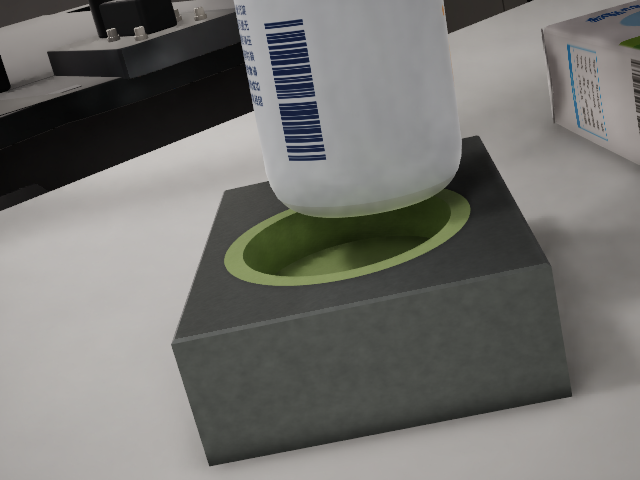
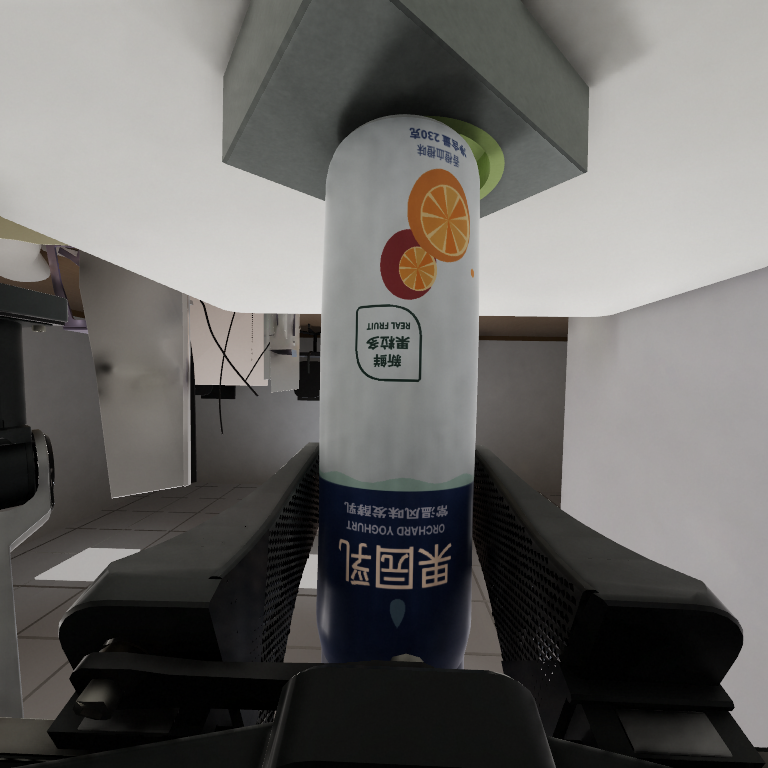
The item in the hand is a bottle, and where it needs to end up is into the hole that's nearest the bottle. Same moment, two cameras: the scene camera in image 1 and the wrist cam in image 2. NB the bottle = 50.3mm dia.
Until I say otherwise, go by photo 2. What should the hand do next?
Swing the bottle's tail end 5° away from the viewer, pivoting on its leading end. Move the bottle 6 mm to the right and 14 mm away from the viewer. Then push it straight in.
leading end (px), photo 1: [369, 194]
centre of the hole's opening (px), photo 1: [345, 230]
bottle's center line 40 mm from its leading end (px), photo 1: [344, 39]
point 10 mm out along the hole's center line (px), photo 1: [336, 192]
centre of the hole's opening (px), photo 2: [417, 178]
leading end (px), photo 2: [402, 164]
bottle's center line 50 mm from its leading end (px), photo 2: [399, 309]
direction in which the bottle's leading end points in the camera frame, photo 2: [0.02, -1.00, 0.07]
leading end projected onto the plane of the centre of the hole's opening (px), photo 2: [402, 153]
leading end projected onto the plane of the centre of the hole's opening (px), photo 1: [371, 206]
